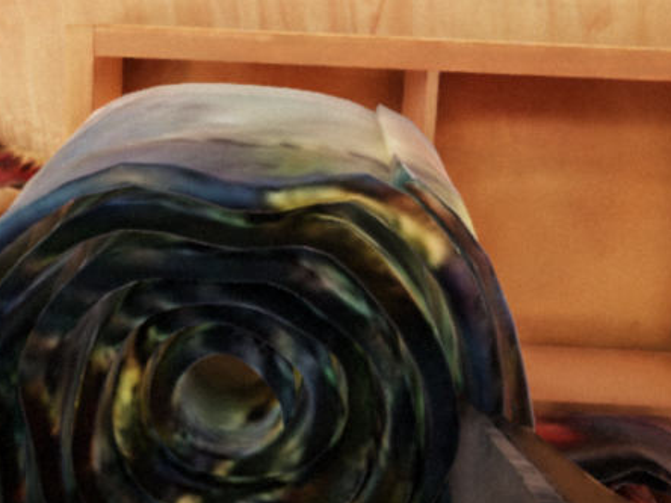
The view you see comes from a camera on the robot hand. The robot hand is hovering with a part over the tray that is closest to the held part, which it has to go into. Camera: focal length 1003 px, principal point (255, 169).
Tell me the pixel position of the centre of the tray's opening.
(253, 228)
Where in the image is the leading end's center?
(248, 283)
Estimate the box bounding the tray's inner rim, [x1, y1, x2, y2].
[86, 54, 429, 394]
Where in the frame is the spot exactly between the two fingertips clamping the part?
(226, 366)
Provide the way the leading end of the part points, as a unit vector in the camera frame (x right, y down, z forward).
[0.05, -0.28, 0.96]
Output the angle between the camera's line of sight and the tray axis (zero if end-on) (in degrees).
12
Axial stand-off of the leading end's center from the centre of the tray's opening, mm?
Can't tell exactly when looking along the axis: roughly 45 to 71 mm. A look from the side would help.
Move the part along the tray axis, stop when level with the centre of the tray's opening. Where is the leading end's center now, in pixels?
(255, 227)
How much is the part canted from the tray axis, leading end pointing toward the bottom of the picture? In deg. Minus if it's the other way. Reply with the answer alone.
-8
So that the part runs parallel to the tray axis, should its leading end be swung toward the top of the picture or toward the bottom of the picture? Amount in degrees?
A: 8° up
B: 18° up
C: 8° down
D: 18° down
C
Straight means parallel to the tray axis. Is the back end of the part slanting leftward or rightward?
It slants leftward.
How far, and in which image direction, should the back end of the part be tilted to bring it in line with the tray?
2° to the right
